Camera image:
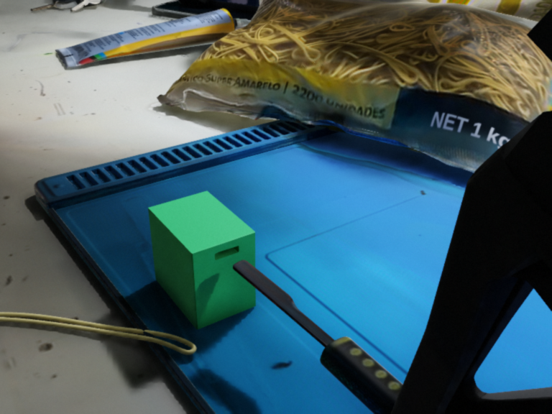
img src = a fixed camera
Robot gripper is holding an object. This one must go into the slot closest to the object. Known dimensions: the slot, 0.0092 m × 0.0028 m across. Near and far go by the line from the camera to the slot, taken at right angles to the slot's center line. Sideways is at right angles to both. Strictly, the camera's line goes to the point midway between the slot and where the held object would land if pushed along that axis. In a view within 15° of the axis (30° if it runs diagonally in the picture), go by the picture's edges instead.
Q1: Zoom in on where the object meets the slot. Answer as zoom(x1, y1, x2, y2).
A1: zoom(210, 230, 310, 330)
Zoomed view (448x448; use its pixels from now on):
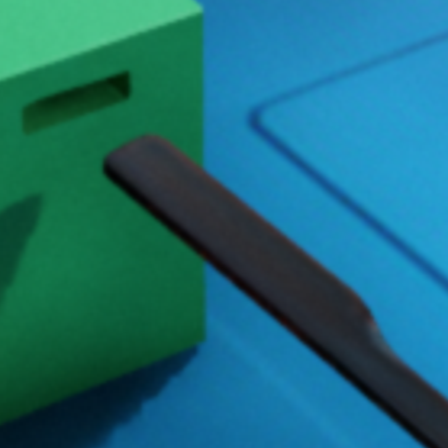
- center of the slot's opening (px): x=76, y=101
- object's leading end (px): x=123, y=144
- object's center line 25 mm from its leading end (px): x=351, y=349
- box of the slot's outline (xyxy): [22, 72, 130, 133]
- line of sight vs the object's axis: 54°
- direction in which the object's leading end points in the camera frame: [-0.64, -0.49, 0.59]
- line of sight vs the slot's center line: 43°
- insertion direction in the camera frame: [-0.55, -0.42, 0.72]
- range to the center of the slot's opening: 20.3 cm
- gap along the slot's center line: 7.0 mm
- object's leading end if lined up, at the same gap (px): x=125, y=148
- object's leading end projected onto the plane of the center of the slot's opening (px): x=75, y=98
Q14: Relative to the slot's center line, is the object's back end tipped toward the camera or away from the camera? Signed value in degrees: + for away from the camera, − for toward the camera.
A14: 10
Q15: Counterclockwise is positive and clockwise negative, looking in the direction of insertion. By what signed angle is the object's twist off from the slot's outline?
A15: -11°
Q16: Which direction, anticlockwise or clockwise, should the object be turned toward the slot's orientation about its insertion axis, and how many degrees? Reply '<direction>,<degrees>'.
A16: anticlockwise,11
